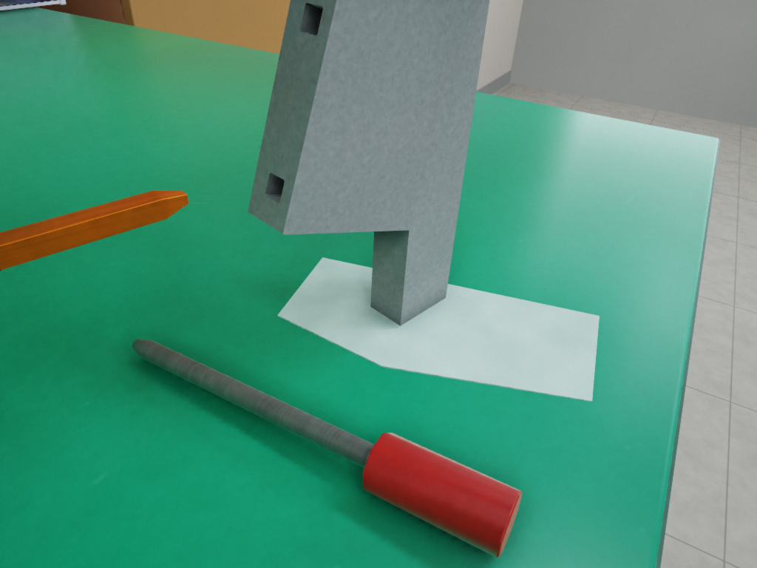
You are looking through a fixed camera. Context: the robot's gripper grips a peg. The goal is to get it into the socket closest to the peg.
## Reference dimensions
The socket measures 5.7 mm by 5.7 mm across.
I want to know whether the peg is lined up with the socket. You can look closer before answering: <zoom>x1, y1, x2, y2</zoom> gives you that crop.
<zoom>60, 50, 350, 340</zoom>
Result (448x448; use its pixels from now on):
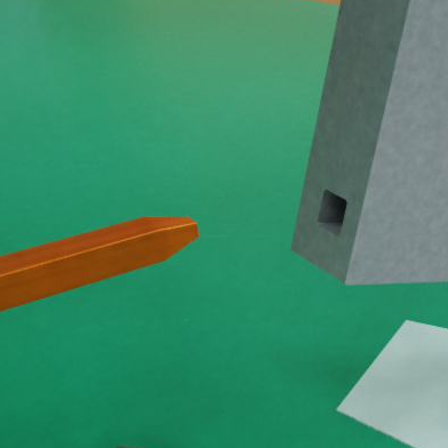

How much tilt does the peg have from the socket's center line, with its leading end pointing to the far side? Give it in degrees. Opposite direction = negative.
-9

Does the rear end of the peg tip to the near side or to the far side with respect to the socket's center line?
Far side

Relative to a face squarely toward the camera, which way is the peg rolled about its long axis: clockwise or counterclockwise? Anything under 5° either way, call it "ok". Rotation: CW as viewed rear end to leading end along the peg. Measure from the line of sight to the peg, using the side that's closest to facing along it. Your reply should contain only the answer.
Clockwise

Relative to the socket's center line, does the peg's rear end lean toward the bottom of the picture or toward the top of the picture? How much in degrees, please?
Down, 17°

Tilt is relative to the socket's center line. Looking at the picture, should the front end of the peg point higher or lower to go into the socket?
lower

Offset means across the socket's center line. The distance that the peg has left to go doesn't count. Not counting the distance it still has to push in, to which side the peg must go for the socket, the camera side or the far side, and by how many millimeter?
To the camera side, 8.1 mm.
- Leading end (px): (195, 226)
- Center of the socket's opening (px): (332, 212)
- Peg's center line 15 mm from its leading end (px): (88, 257)
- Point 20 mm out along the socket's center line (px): (213, 207)
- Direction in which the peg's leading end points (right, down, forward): [0.74, -0.37, 0.57]
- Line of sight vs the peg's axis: 70°
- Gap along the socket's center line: 18.1 mm
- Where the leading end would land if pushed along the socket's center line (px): (299, 229)
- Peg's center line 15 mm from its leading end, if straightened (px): (88, 223)
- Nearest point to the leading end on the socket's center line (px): (226, 208)
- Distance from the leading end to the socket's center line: 8.5 mm
